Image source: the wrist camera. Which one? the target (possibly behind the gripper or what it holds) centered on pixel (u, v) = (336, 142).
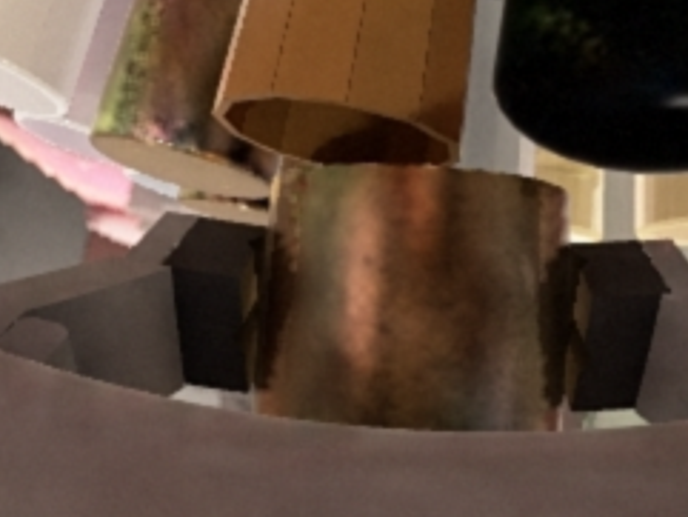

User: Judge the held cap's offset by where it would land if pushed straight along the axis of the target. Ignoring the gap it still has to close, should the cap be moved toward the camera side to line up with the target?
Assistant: Yes

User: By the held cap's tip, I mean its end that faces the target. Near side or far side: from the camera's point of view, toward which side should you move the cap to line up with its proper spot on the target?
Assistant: Near side

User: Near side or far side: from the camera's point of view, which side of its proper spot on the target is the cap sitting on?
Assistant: Far side

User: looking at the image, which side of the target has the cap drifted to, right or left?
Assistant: right

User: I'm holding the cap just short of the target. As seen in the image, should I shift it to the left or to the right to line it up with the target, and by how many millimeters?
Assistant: To the left, 12 mm

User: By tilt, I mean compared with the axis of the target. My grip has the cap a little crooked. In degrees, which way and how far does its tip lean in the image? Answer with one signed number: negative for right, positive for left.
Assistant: 3°

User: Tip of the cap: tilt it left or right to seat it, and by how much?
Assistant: Right by 3°

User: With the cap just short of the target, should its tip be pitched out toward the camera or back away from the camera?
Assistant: Back away from the camera

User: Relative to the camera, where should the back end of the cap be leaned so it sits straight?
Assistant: Toward the camera

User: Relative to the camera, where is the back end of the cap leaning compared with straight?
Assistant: Away from the camera
